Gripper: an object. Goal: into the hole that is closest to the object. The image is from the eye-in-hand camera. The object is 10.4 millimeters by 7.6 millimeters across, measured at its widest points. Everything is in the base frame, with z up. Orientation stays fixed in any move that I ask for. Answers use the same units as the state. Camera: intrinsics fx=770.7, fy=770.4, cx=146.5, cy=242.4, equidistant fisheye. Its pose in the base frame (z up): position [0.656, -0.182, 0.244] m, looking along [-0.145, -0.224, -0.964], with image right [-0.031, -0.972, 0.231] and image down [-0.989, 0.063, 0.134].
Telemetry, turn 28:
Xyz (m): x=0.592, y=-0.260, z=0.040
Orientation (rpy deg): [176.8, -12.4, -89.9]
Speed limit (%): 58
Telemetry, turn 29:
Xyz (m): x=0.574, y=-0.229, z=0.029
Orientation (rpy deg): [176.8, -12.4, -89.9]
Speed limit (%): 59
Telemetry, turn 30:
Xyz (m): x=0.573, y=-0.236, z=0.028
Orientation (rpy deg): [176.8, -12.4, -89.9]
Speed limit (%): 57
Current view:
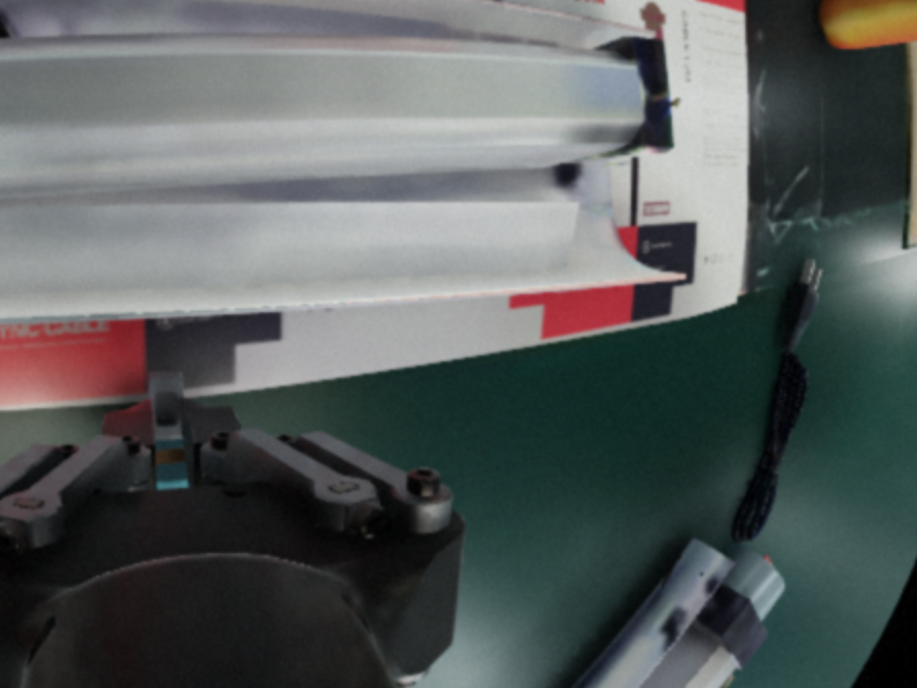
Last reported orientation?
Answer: [176.8, -12.4, -89.9]
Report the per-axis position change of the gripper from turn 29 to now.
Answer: x=-0.001, y=-0.007, z=-0.001
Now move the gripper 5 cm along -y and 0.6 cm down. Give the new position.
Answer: x=0.573, y=-0.286, z=0.022
